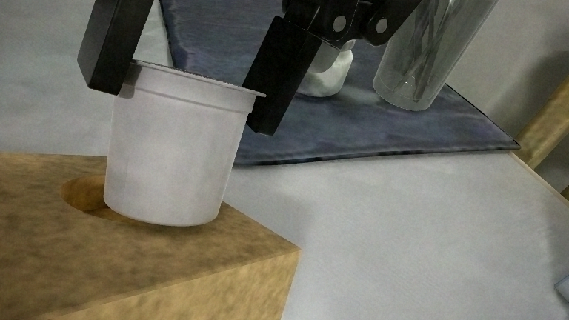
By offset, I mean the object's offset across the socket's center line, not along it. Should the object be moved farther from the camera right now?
Yes
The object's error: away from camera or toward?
Toward the camera.
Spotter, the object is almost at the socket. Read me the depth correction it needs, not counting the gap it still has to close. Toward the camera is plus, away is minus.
-8.2 mm
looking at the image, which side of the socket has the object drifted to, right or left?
right
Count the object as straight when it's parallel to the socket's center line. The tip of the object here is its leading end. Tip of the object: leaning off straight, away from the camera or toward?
Toward
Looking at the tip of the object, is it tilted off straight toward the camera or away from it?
Toward
